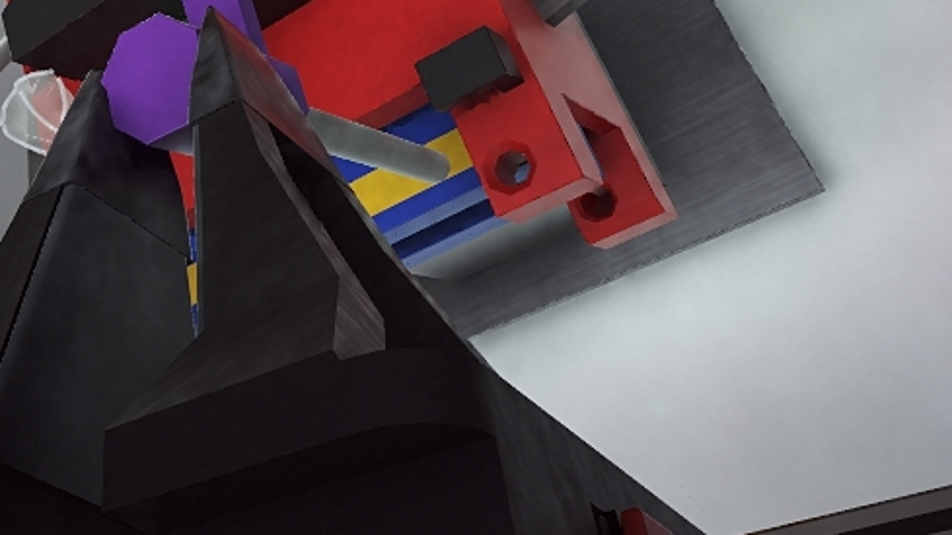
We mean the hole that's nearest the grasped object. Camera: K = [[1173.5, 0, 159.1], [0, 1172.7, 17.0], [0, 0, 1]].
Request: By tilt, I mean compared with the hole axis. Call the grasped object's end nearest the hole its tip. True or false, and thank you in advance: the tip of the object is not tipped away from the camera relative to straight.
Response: False
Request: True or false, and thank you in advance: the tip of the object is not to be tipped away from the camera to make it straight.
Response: True
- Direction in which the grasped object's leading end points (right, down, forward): [0.58, 0.23, 0.78]
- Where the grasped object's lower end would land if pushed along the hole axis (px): [509, 192]
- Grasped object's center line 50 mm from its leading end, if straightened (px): [314, 125]
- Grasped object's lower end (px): [444, 170]
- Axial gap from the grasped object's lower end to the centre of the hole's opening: 33 mm
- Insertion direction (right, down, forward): [0.60, 0.24, 0.76]
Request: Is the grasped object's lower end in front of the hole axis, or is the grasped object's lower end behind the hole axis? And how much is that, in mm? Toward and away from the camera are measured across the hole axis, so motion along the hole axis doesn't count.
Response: In front, 2 mm
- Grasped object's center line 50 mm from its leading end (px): [320, 130]
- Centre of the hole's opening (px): [508, 166]
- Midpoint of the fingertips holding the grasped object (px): [183, 43]
